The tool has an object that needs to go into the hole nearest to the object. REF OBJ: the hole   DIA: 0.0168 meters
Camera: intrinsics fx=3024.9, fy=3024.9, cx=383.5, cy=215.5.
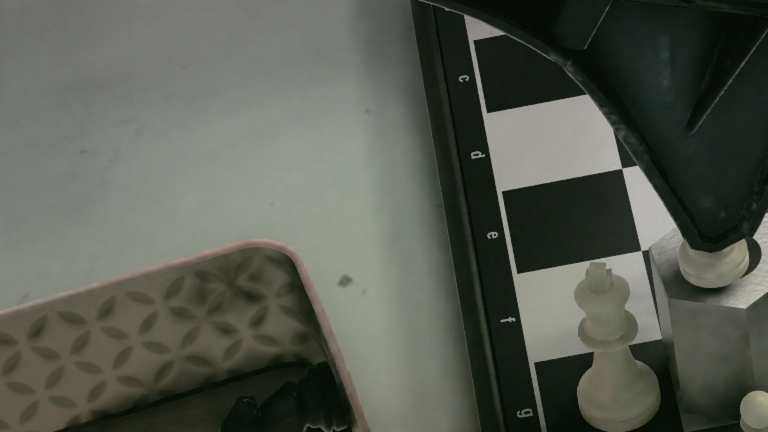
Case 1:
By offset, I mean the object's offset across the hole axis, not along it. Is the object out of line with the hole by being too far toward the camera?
Yes
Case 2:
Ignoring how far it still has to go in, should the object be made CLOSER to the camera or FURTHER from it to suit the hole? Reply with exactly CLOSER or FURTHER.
FURTHER
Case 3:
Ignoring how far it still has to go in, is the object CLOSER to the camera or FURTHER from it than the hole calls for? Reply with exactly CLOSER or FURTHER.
CLOSER
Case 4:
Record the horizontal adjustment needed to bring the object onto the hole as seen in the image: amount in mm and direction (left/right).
2.6 mm right
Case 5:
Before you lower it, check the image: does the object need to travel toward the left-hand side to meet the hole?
No
